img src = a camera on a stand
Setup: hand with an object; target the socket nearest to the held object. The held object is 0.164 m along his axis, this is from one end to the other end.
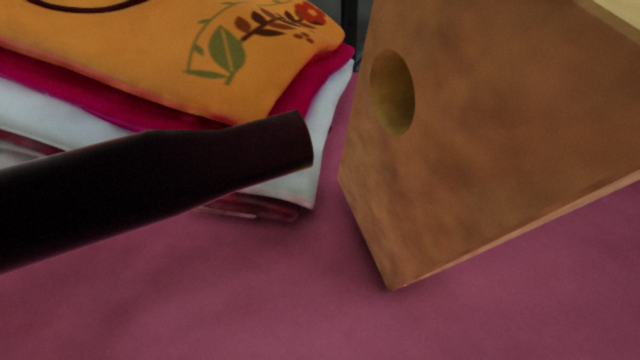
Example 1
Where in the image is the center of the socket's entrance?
[389, 94]
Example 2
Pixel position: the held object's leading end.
[305, 138]
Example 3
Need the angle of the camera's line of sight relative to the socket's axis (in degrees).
59.7
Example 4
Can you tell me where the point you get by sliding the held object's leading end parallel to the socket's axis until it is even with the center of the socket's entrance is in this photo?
[380, 119]
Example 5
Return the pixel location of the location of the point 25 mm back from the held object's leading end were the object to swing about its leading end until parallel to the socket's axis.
[220, 159]
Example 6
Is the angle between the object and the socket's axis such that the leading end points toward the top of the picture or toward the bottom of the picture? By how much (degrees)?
0.8 deg up
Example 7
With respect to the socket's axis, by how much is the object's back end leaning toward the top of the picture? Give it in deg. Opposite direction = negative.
-0.8
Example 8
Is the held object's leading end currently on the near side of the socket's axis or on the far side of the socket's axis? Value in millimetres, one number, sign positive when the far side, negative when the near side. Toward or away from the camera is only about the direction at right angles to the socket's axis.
+7.9
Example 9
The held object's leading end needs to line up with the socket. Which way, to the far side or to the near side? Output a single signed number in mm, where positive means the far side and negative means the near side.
-7.9
